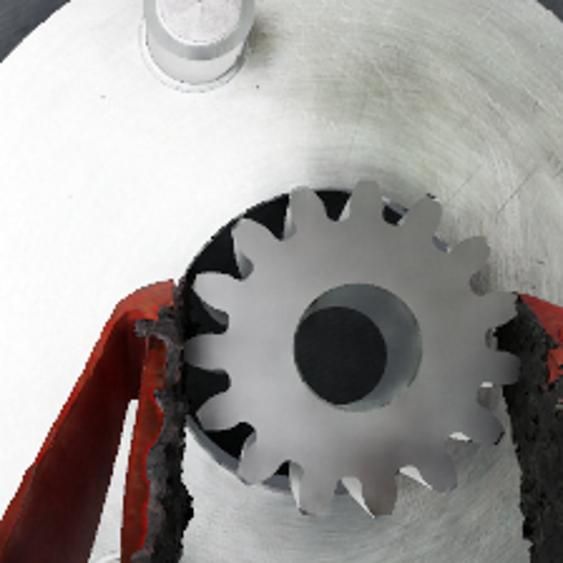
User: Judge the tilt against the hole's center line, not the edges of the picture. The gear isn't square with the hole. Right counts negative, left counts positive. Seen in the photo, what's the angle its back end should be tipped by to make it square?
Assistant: -5°
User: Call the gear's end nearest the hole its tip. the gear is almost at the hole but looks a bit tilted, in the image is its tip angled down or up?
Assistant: its tip is angled down.
